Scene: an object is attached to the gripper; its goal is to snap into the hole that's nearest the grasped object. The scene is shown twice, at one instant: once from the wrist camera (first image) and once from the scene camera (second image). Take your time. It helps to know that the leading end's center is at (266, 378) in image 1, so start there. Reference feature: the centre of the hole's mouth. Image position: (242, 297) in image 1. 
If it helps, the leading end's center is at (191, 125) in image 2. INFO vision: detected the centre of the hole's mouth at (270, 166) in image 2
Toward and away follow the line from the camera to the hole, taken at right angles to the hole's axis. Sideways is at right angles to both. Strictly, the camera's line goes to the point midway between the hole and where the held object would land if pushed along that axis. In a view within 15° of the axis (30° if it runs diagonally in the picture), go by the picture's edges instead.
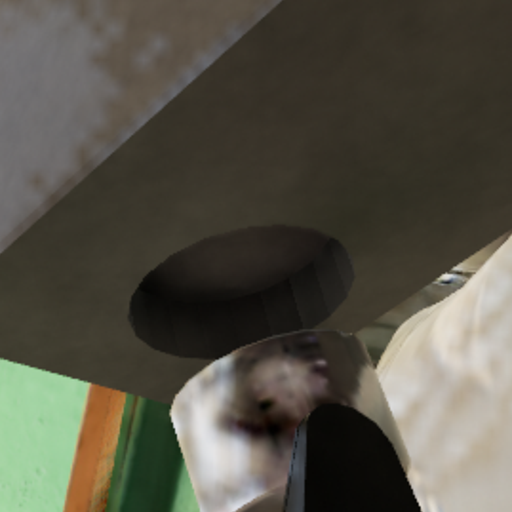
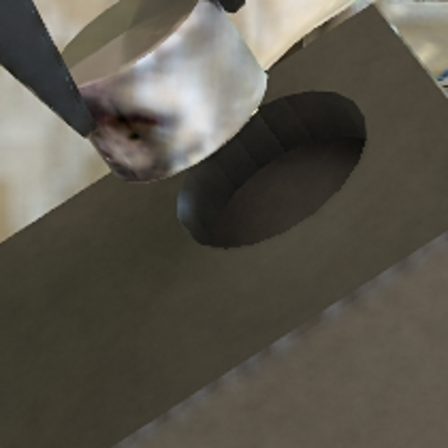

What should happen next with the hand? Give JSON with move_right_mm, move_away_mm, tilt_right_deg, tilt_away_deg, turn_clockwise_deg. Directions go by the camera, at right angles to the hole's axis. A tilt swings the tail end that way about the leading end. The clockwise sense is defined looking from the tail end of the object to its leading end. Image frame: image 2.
{"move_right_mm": 4.1, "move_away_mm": 4.5, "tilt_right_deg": 0, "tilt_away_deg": -8, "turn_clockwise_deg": 0}
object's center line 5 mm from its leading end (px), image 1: (285, 429)
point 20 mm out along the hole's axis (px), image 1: (291, 481)
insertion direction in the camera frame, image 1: [-0.21, -0.81, 0.54]
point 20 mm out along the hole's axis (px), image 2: (175, 29)
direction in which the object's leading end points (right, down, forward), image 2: [0.48, 0.74, 0.47]
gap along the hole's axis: 13 mm
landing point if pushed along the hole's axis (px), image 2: (251, 209)
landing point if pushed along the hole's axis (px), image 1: (236, 263)

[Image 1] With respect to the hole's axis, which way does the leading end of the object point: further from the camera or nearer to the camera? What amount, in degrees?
nearer, 6.0 degrees

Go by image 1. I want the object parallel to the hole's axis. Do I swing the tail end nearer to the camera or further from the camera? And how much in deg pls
nearer, 6.0 degrees
